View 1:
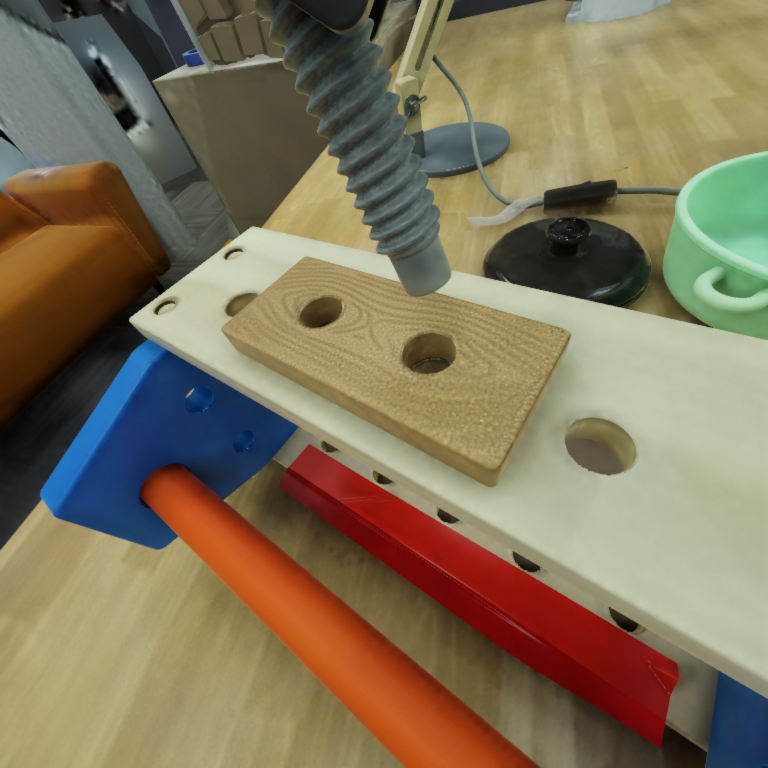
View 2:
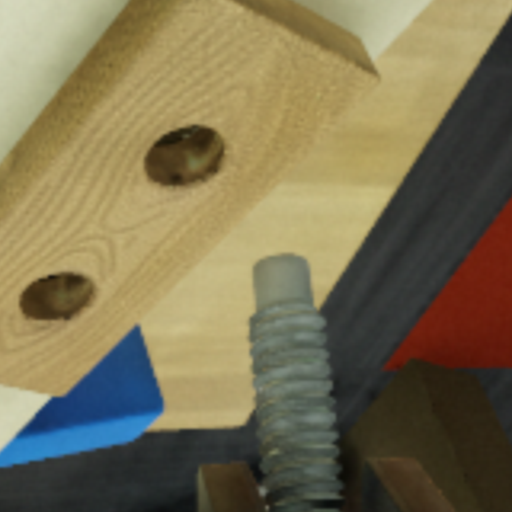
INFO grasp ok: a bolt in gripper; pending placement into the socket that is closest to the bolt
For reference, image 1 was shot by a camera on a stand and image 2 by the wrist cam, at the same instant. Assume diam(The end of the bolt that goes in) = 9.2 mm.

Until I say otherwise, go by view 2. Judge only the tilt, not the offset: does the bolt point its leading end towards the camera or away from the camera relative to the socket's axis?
towards

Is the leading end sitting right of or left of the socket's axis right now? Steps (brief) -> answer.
Leading end at (280, 264), socket at (185, 158)
Gap along the axis ≈ 25.2 mm
Pushed straight in, it lands at (230, 144)
Its miss has a component of 47.1 px right
Scale that way ≈ 6.41 px/mm
Offset = 47.1 / 6.41 = 7.3 mm
Answer: right

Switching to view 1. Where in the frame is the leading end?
(429, 283)

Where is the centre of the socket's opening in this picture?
(428, 351)

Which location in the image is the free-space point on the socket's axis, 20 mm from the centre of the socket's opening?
(420, 283)

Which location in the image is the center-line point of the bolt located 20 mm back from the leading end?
(377, 160)

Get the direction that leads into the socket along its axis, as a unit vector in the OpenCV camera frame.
[0.19, 0.60, 0.78]

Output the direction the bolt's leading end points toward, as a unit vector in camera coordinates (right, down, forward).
[0.44, 0.67, 0.60]

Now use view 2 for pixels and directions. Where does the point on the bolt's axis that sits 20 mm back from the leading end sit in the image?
(293, 393)

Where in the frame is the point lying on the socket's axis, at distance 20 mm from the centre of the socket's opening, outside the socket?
(221, 253)

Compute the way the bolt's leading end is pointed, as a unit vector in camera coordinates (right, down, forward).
[-0.05, -0.95, 0.30]

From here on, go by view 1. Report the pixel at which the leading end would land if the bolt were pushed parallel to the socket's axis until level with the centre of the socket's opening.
(438, 373)
